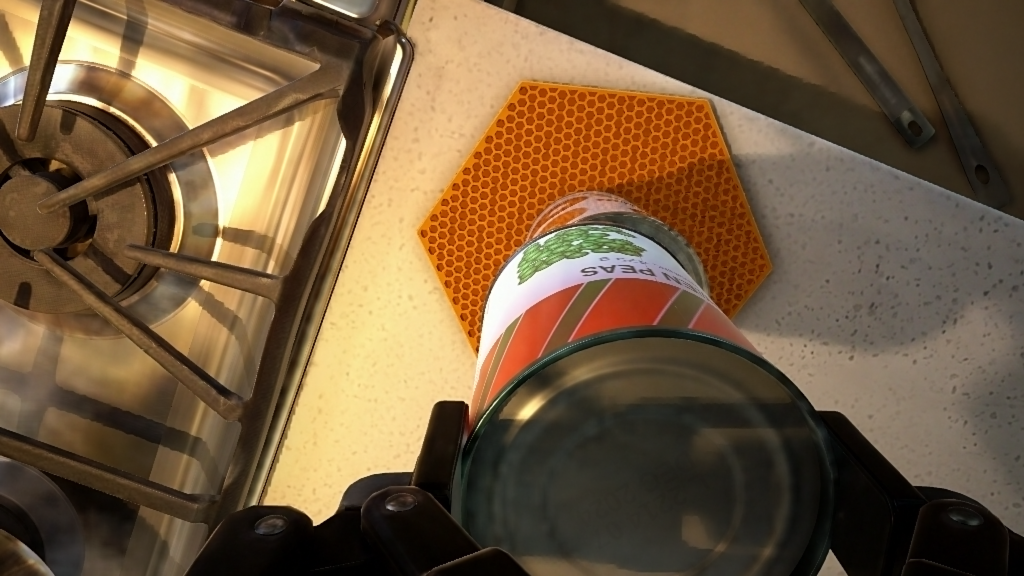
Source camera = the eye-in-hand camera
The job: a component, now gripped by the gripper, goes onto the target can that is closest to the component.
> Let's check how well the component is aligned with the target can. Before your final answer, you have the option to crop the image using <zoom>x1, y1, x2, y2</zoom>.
<zoom>380, 136, 820, 576</zoom>
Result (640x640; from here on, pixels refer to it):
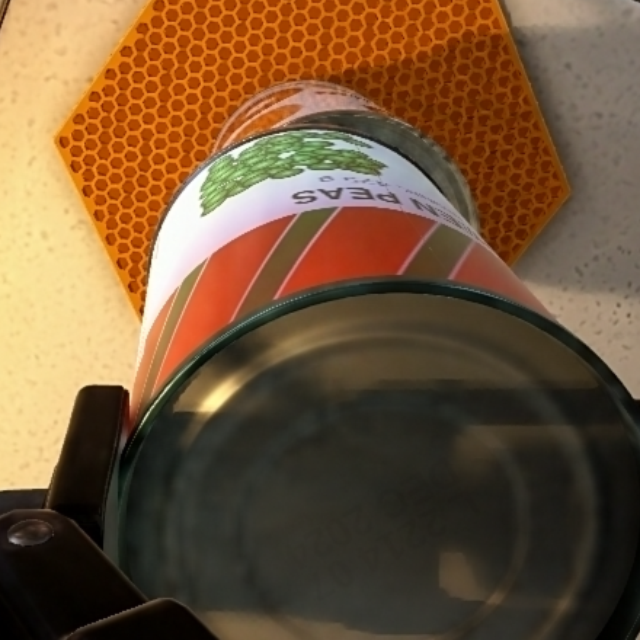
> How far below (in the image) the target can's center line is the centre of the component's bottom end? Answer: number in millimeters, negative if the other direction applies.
0
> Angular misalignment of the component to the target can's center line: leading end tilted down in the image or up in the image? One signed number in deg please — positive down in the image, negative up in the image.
-4
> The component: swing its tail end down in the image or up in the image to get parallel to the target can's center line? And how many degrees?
Up, 4°
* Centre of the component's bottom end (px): (306, 281)
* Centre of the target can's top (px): (343, 246)
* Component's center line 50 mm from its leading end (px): (331, 365)
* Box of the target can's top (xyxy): [206, 109, 480, 377]
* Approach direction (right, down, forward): [0.01, -0.20, 0.98]
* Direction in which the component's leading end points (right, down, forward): [0.01, -0.26, 0.96]
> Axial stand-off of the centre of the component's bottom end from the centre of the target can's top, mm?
Hard to tell from nearly end-on: about 21 to 51 mm. A side view would settle it.
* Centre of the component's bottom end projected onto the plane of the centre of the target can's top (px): (294, 245)
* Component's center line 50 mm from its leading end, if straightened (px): (330, 349)
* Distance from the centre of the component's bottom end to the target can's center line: 13 mm
